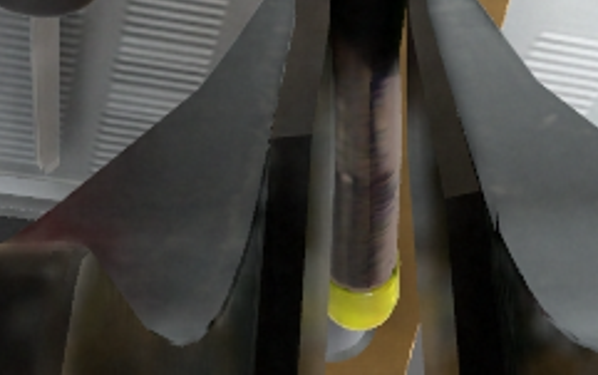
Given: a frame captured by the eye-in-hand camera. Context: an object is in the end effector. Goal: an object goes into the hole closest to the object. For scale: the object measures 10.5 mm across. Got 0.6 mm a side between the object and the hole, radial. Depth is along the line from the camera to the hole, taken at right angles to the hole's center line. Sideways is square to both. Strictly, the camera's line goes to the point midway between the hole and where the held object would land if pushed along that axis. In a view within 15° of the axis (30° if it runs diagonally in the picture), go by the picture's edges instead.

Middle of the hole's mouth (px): (327,311)
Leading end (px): (358,300)
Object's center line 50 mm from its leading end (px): (362,72)
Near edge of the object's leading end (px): (344,332)
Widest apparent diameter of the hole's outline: 85 px
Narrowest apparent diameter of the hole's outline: 76 px
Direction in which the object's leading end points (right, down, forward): [0.00, 0.70, 0.71]
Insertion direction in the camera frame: [-0.20, 0.67, 0.72]
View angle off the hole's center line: 28 degrees
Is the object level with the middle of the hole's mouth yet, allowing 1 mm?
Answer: No
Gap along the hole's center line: 0.0091 m
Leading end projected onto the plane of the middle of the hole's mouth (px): (345,329)
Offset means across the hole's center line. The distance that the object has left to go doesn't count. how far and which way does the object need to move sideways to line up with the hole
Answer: 3.2 mm left
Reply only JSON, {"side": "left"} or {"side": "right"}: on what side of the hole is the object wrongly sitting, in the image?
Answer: {"side": "right"}
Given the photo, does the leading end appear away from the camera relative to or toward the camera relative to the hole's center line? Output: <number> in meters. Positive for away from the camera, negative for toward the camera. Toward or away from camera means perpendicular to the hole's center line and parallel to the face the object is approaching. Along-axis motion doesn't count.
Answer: -0.0012
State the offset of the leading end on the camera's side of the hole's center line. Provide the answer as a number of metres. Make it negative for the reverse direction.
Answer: 0.0012
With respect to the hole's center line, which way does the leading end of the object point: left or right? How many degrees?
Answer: Right, 12 degrees
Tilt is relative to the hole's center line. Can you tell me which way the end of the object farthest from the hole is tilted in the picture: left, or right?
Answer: Left
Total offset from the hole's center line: 0.0034 m
